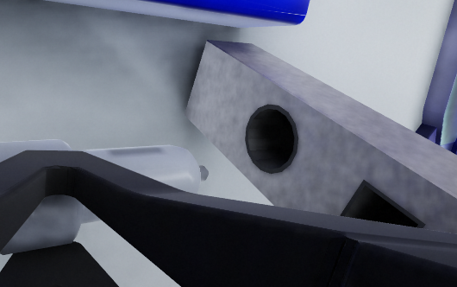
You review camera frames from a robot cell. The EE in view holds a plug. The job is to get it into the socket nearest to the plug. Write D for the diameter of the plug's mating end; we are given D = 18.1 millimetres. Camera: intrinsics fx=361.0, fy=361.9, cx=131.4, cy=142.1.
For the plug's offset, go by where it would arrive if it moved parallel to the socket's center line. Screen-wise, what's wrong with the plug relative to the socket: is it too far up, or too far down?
It's too far down on the screen.
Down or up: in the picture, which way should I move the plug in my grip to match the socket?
up
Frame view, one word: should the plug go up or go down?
up
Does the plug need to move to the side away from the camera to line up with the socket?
No
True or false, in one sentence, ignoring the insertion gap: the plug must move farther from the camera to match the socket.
False, it must not move farther from the camera.
